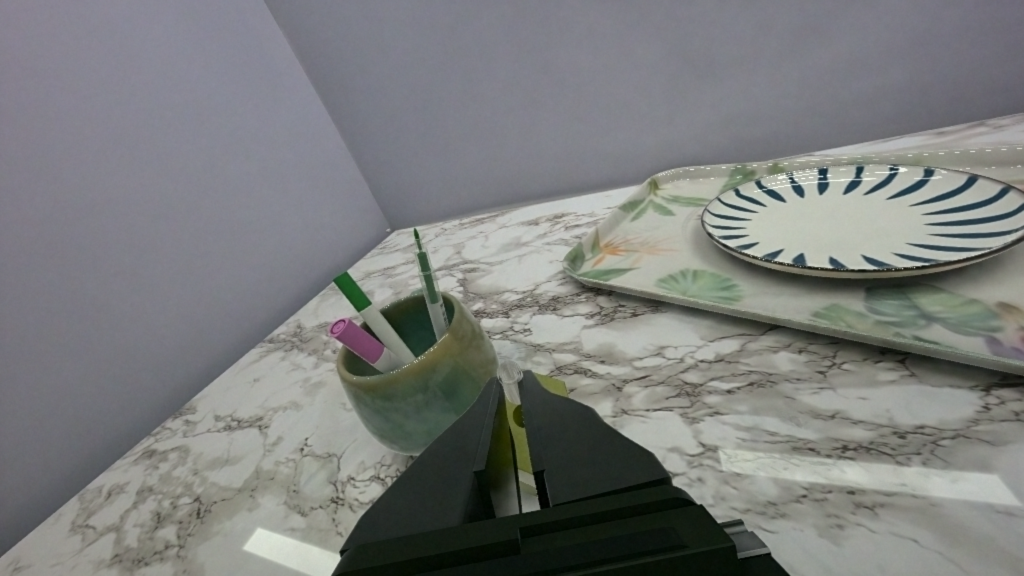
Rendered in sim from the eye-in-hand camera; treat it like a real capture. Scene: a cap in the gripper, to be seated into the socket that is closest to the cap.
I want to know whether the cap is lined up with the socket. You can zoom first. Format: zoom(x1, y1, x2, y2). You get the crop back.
zoom(440, 340, 600, 500)
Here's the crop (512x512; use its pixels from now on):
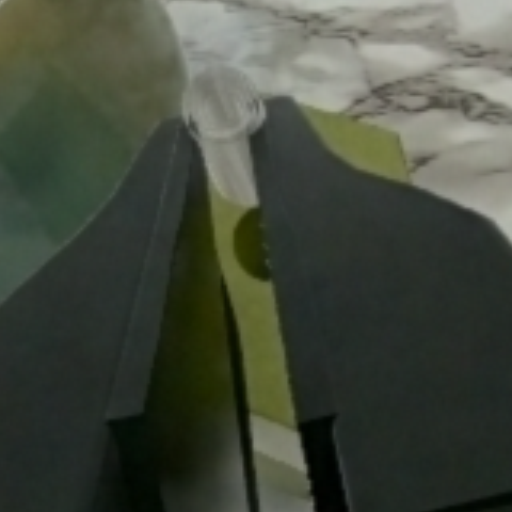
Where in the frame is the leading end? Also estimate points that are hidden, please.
(248, 169)
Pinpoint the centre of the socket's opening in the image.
(272, 240)
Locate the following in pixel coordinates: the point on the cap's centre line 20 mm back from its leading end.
(236, 141)
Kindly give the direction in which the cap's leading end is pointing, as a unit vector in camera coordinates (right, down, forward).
[0.09, 0.47, 0.88]
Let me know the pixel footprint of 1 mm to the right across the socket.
5.8
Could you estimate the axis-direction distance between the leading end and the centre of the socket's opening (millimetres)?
33.8 mm
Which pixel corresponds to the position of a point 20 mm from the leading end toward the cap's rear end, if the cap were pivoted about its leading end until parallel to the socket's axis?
(229, 107)
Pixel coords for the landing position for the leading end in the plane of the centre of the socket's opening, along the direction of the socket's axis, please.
(273, 250)
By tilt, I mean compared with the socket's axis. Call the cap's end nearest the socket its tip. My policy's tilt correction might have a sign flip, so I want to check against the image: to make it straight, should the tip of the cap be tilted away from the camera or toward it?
The tip should be tilted toward the camera.
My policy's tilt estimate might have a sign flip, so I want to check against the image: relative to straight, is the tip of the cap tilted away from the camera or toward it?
The tip is tilted away from the camera.
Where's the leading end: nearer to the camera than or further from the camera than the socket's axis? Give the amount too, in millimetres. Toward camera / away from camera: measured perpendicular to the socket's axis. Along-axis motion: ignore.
nearer, 1.7 mm
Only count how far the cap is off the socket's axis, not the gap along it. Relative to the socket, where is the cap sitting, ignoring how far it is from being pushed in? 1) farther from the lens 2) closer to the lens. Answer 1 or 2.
2
